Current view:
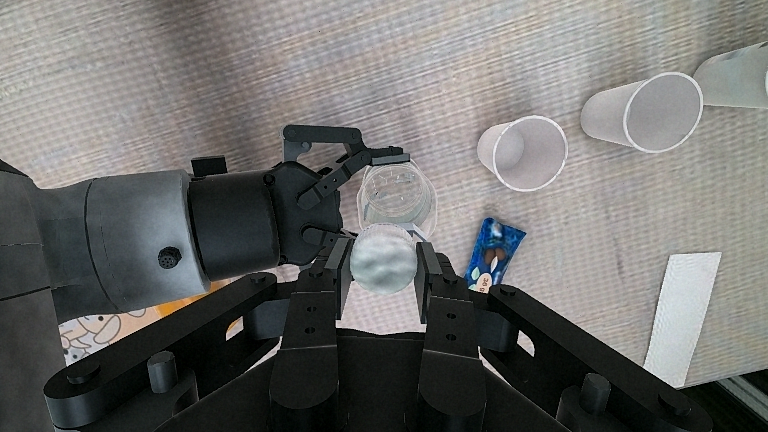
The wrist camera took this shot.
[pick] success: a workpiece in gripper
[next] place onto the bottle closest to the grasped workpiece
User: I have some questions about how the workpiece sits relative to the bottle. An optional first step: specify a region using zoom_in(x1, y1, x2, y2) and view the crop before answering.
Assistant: zoom_in(290, 160, 460, 330)
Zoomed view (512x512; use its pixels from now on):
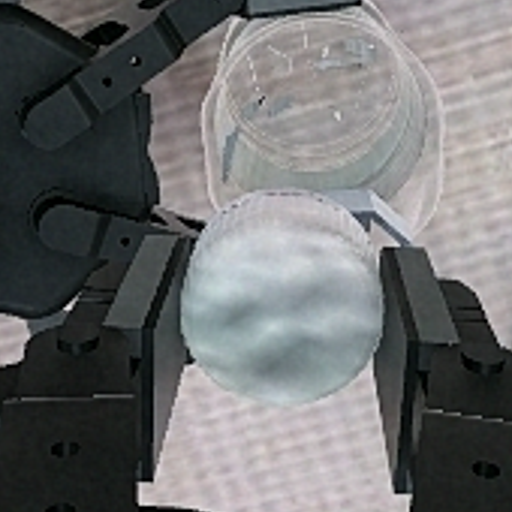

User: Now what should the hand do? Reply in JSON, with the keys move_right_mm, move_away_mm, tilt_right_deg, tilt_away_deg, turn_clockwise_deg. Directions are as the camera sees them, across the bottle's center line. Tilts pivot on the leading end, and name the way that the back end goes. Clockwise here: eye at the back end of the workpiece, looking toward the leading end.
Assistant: {"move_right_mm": 10.8, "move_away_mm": 4.0, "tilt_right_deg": 2, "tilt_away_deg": -1, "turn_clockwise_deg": 0}

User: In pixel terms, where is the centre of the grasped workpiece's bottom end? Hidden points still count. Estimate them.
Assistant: [283, 275]

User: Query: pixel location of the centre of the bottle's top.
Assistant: [347, 278]

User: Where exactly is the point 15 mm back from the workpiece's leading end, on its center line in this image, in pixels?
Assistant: [281, 314]

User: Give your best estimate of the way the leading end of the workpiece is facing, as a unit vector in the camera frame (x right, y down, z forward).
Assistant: [0.02, -0.29, 0.96]

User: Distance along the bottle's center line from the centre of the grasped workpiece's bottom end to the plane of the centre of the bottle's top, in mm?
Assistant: 6 mm

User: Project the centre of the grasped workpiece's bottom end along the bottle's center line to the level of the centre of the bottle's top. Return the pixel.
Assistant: [283, 262]
